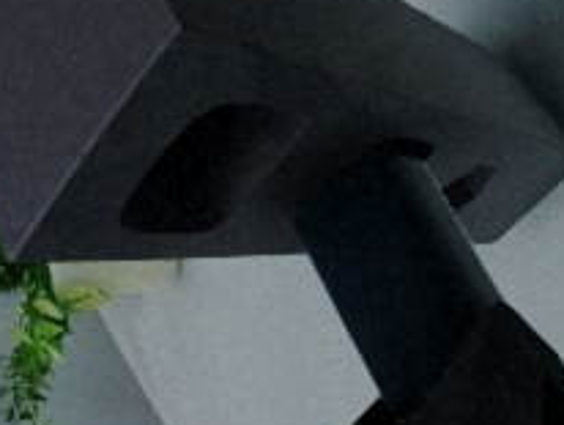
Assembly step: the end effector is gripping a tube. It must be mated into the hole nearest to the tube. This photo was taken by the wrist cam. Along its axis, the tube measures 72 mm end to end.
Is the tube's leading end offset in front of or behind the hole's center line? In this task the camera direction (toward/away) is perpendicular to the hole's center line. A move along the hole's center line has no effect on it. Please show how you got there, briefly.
Leading end at [356, 192], hole at [365, 187]
Gap along the axis ≈ 3.2 mm
Pushed straight in, it lands at [345, 177]
Its miss has a component of 20.3 px toward the viewer
Scale that way ≈ 2.21 px/mm
Offset = 20.3 / 2.21 = 9.2 mm
=> in front
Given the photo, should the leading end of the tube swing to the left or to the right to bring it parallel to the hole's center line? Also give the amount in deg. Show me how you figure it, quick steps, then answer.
Leading end at [356, 192]
30 mm back along its center line: [444, 353]
If it were straight, that would be at [466, 339]
The difference has a component of 25.7 px to the left
At about 6.53 px/mm, that's 25.7 / 6.53 = 3.9 mm
Its rear end leans asin(3.9 / 30) = 7° that way, so its leading end points to the right
=> left, 7 degrees
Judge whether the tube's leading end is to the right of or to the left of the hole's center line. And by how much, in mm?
left, 1.7 mm
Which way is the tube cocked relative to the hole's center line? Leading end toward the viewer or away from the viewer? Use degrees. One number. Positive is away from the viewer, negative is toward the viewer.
-1
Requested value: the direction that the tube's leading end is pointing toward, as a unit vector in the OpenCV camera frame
[-0.48, -0.81, 0.33]
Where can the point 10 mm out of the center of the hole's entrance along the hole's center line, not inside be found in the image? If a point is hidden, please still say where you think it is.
[398, 231]
